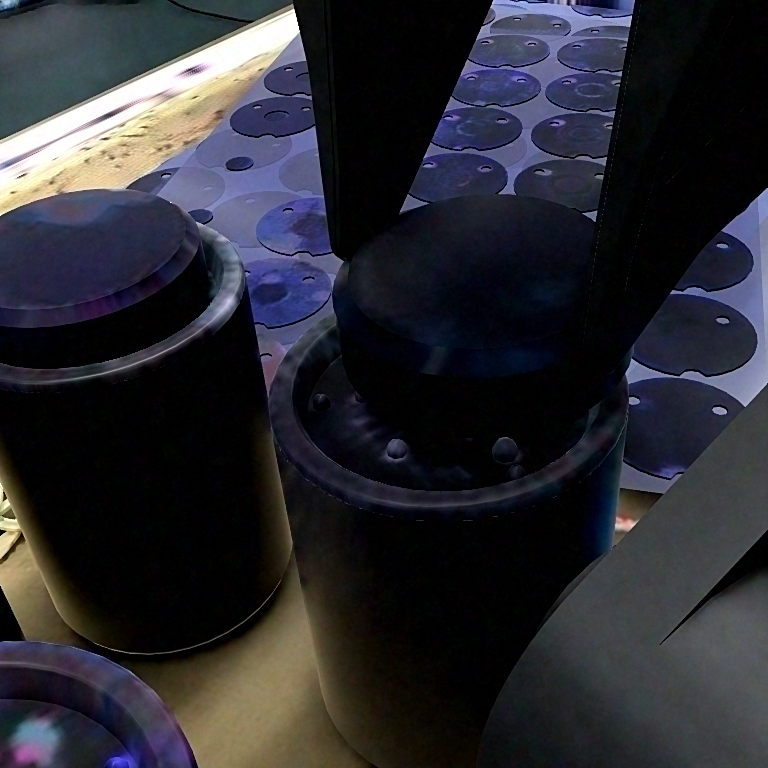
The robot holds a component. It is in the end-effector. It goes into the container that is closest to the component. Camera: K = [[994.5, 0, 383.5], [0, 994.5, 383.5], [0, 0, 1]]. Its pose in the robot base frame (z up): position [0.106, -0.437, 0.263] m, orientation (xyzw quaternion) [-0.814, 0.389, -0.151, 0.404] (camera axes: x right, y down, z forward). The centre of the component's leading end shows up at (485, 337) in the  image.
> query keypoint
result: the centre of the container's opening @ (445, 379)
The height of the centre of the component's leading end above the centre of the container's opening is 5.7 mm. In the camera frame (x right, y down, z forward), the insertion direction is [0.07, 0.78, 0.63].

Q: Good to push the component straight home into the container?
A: Not yet. Swing the component's back end 2.2° to the right, pivoting on its lower end. Move the component 0.82 cm to the left and 0.62 cm toward the viewer. Then guide it straight in.
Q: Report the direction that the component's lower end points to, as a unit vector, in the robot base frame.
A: [0.05, -0.01, -1.00]
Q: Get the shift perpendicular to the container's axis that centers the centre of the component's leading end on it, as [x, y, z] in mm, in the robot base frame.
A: [-9.9, 2.7, 0.0]
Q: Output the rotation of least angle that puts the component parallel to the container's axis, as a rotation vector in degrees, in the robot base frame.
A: [1, 3, 0]
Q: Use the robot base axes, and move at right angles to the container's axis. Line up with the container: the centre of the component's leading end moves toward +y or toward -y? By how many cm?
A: +y, 0.27 cm
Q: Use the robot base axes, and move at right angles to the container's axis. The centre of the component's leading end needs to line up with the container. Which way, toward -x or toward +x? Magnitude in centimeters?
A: -x, 0.99 cm
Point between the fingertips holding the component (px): (464, 310)
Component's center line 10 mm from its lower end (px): (483, 297)
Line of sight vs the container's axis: 51.2°
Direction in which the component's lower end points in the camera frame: [0.11, 0.75, 0.65]
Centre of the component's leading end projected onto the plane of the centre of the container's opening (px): (485, 359)
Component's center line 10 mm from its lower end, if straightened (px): (485, 295)
